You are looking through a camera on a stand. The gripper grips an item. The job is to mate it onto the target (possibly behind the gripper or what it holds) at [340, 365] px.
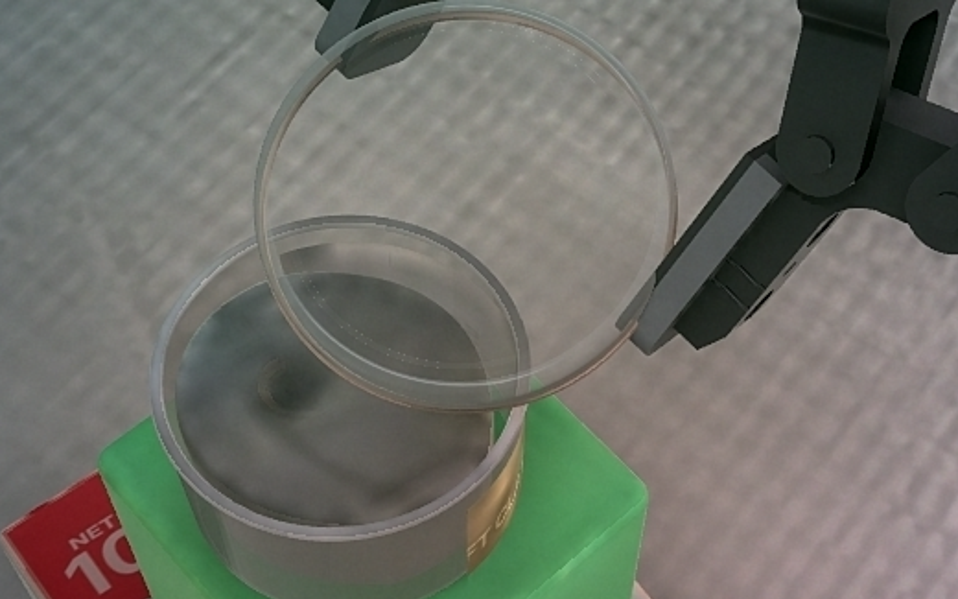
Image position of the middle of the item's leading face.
[466, 208]

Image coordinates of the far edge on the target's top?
[332, 211]

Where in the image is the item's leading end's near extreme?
[491, 412]

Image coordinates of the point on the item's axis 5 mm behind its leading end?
[464, 197]

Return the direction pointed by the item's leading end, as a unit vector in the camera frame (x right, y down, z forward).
[0.04, 0.22, 0.97]

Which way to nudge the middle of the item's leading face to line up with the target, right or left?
left

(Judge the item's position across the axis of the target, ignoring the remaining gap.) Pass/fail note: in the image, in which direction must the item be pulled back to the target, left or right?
Left

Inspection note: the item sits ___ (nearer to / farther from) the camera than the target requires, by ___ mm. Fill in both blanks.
Farther from, 14.5 mm

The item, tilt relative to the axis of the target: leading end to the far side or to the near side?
far side

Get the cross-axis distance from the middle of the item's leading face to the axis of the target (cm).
2.55 cm
